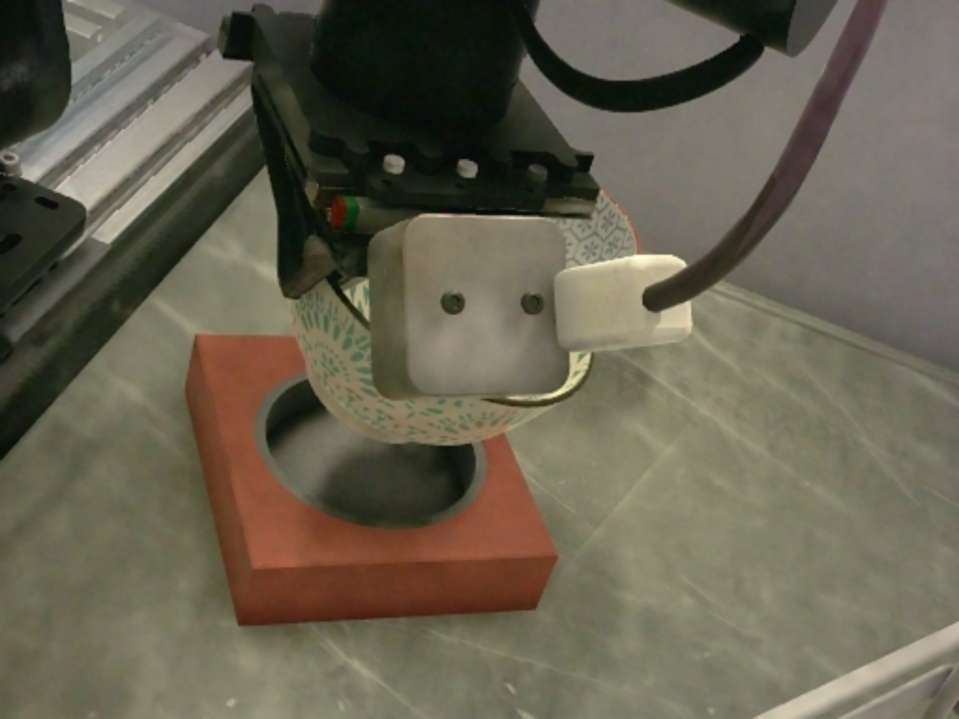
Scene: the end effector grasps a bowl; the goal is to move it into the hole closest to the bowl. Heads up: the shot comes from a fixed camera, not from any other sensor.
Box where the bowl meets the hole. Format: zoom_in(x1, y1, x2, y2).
zoom_in(100, 260, 480, 640)
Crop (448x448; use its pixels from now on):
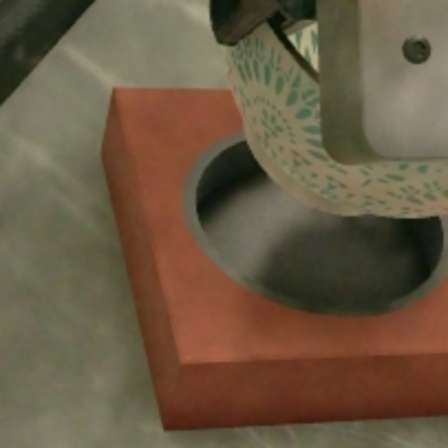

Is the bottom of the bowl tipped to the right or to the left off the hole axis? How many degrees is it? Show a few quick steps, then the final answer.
Bottom at (317, 150)
10 mm back along its center line: (333, 129)
If it were straight, that would be at (324, 126)
The difference has a component of 9.4 px to the right
At about 3.23 px/mm, that's 9.4 / 3.23 = 2.9 mm
Its back end leans asin(2.9 / 10) = 17° that way, so its bottom points to the left
Final answer: 17 deg left

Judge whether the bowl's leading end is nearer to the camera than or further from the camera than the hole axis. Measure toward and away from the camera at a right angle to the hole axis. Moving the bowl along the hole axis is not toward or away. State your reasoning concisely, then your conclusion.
Bottom at (317, 150), hole at (321, 215)
Gap along the axis ≈ 20.9 mm
Pushed straight in, it lands at (303, 199)
Its miss has a component of 10.4 px further from the camera
Scale that way ≈ 2.04 px/mm
Offset = 10.4 / 2.04 = 5.1 mm
Final answer: further
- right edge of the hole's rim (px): (442, 250)
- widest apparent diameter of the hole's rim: 254 px
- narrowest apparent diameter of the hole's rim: 165 px
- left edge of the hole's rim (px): (199, 179)
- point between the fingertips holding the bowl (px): (246, 49)
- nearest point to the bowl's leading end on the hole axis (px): (336, 166)
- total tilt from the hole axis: 17 deg
